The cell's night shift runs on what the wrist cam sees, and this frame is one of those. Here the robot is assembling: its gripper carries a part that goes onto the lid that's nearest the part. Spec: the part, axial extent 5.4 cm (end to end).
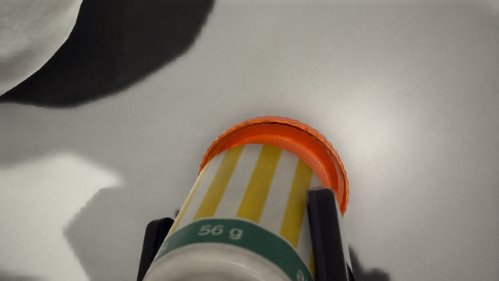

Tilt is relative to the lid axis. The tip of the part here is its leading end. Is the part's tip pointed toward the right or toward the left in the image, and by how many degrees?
Toward the right, 2°
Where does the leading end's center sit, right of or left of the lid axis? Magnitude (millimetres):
left, 2.7 mm
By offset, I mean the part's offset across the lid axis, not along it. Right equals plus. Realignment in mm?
2.7 mm
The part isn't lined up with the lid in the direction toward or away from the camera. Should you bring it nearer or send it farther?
Nearer
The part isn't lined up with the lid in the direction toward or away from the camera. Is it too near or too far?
Too far
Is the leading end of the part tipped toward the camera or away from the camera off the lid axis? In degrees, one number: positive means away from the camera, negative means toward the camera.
1
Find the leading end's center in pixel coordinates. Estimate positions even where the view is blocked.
(258, 208)
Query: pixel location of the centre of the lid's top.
(270, 194)
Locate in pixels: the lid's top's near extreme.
(284, 136)
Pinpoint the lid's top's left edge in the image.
(210, 178)
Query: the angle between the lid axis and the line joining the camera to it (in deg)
27°
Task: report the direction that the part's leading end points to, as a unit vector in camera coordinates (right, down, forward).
[0.18, -0.30, 0.94]
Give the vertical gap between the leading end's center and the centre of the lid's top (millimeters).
2.4 mm
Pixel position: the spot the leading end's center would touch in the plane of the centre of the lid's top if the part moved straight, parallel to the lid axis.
(259, 205)
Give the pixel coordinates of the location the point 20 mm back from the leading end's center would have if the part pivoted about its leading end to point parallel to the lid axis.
(249, 242)
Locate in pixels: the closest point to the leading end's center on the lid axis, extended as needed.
(269, 197)
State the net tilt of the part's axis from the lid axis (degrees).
2°
